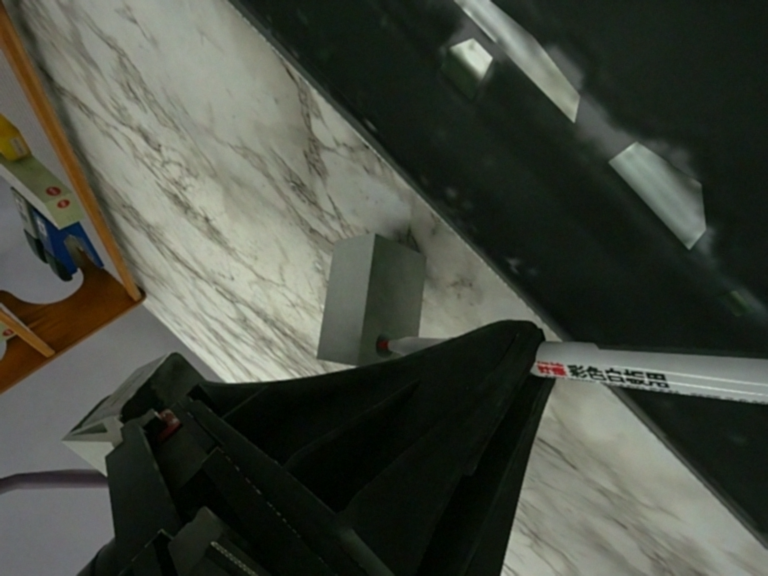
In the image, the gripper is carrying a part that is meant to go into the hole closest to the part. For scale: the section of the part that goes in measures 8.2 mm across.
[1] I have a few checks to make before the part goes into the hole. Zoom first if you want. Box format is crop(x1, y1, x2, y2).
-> crop(310, 260, 440, 390)
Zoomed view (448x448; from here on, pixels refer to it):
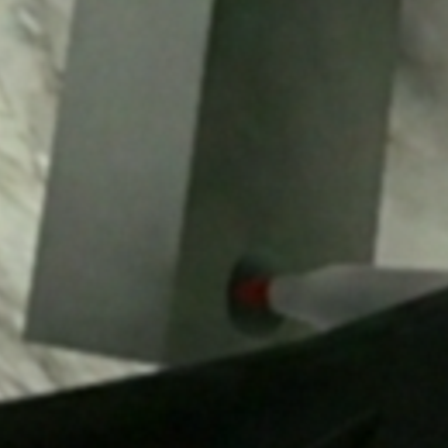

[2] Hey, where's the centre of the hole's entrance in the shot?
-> (258, 293)

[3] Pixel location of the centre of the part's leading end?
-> (239, 291)

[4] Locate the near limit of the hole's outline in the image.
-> (226, 289)

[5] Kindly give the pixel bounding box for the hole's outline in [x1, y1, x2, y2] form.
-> [226, 247, 289, 340]

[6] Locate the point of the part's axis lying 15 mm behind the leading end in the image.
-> (329, 298)

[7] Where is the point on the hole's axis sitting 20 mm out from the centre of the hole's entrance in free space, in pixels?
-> (375, 306)

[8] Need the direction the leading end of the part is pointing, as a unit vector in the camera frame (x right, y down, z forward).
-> [-0.72, 0.05, 0.69]

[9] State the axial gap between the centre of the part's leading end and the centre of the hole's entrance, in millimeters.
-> 4

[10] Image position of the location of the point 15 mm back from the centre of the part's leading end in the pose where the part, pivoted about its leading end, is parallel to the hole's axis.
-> (328, 301)

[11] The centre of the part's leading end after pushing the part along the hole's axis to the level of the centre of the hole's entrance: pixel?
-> (216, 288)

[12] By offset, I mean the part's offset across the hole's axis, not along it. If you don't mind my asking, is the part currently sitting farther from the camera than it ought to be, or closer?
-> closer
